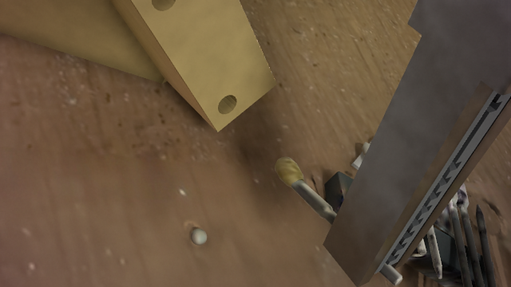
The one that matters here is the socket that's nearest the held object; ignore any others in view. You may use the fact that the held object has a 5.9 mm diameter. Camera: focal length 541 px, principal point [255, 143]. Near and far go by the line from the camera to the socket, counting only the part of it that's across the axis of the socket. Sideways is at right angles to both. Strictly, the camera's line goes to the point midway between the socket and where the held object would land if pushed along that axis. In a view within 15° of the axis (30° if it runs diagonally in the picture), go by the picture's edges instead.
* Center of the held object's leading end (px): [278, 161]
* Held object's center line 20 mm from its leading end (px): [326, 207]
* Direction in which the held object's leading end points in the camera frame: [-0.56, -0.55, 0.62]
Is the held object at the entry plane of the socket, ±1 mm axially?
No
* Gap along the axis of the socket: 27.7 mm
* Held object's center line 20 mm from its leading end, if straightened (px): [326, 207]
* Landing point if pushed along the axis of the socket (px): [223, 108]
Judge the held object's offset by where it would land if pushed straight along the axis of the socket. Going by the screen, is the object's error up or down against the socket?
The error is down on the screen.
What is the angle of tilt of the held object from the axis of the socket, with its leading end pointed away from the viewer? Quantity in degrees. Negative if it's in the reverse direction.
-0.2
